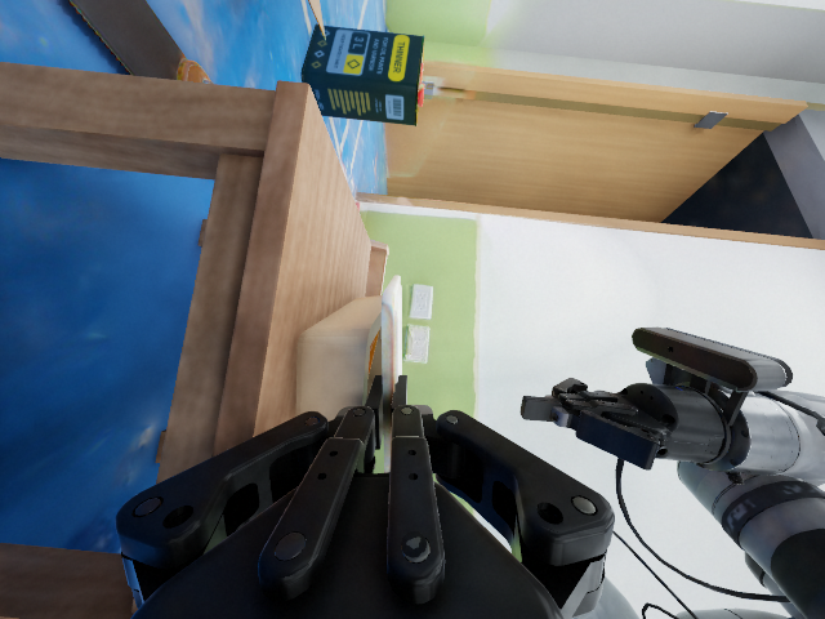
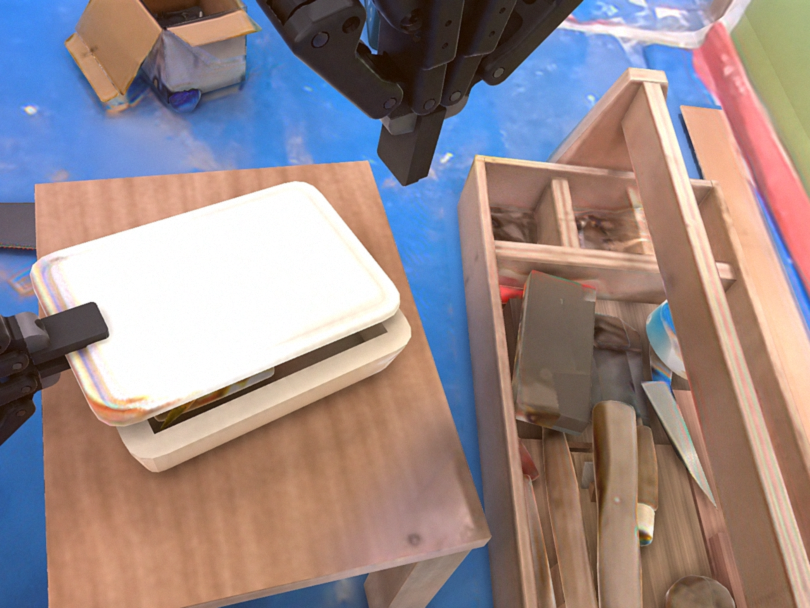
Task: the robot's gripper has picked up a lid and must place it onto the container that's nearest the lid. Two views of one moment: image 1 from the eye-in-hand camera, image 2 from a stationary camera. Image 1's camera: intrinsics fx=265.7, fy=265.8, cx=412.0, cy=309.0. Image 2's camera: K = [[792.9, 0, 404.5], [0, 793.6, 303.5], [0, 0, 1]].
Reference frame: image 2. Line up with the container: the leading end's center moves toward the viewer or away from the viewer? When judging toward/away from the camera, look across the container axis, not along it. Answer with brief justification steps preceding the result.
Image 2: leading end at (221, 289), container at (243, 318)
Image 1: leading end at (391, 352), container at (380, 368)
Let g be the gap along the axis, d the offset away from image 2's camera, and s the offset to the right in image 2
s ≈ -12.0 mm
In image 2 it looks 15.8 mm out along the axis: 0.54 g + 0.84 d + 0.02 s = 15.8
In image 1 it looks 7.8 mm out along the axis: 1.0 g + 0.09 s = 7.8
Solving: g = 8.9 mm, d = 13.4 mm
Answer: toward
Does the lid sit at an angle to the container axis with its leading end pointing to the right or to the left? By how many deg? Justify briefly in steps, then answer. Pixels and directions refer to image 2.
Leading end at (221, 289)
10 mm back along its center line: (221, 277)
If it were straight, that would be at (221, 279)
The difference has a component of 0.2 px to the left
At about 1.87 px/mm, that's 0.2 / 1.87 = 0.1 mm
Its tail end leans asin(0.1 / 10) = 1° that way, so its leading end points to the right
Answer: 1° right
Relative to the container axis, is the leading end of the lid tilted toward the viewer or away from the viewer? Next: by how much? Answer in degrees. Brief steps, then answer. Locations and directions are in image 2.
Leading end at (221, 289)
10 mm back along its center line: (221, 277)
If it were straight, that would be at (221, 279)
The difference has a component of 1.6 px away from the viewer
At about 1.48 px/mm, that's 1.6 / 1.48 = 1.1 mm
Its tail end leans asin(1.1 / 10) = 6° that way, so its leading end points toward the viewer
Answer: 6° toward
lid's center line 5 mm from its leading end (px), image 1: (397, 352)
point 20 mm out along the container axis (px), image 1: (403, 371)
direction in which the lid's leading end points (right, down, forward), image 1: [-1.00, 0.00, -0.03]
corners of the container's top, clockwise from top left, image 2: (54, 295), (326, 202), (421, 339), (134, 469)
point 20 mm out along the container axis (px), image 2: (244, 298)
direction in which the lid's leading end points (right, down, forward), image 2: [-0.16, 0.64, 0.75]
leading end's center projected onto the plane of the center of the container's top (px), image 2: (221, 298)
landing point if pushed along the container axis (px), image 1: (381, 351)
